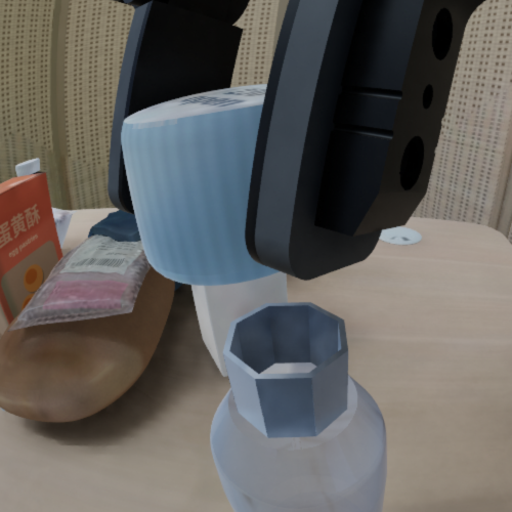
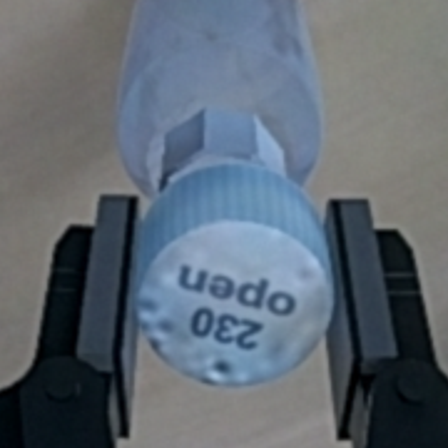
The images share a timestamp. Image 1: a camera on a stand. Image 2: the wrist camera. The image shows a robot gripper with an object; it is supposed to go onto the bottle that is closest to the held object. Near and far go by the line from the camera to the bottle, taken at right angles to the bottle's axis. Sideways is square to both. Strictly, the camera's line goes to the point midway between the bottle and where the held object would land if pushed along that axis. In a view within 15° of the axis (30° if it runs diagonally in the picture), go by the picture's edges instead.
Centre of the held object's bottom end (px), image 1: (241,228)
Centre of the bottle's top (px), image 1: (285,335)
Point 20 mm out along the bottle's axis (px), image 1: (280,251)
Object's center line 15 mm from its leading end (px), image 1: (230,142)
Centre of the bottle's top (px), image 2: (220,206)
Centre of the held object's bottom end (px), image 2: (231,246)
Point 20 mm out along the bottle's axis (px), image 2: (221,261)
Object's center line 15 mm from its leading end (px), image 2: (233,286)
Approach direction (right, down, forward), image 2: [-0.01, -0.41, 0.91]
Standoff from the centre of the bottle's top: 26.8 mm
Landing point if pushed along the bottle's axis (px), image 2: (229,173)
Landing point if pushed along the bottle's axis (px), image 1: (256,352)
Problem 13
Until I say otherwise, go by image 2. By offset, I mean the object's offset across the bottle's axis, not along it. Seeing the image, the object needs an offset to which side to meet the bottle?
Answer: The left
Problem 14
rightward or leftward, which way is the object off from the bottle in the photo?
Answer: rightward
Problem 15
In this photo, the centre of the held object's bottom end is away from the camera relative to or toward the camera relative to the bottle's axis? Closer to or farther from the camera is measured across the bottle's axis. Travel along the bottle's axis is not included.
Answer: Toward
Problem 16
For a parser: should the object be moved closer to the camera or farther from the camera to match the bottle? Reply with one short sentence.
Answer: It should be moved farther from the camera.
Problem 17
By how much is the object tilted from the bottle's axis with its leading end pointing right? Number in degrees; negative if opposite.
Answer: 0
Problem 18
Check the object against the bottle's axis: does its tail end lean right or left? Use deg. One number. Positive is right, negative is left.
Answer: 0
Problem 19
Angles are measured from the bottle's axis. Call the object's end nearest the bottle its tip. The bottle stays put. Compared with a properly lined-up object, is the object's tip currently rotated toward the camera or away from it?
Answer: The tip is rotated 7° away from the camera.
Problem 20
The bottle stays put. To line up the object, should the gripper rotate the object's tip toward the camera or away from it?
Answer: Rotate the tip 7° toward the camera.
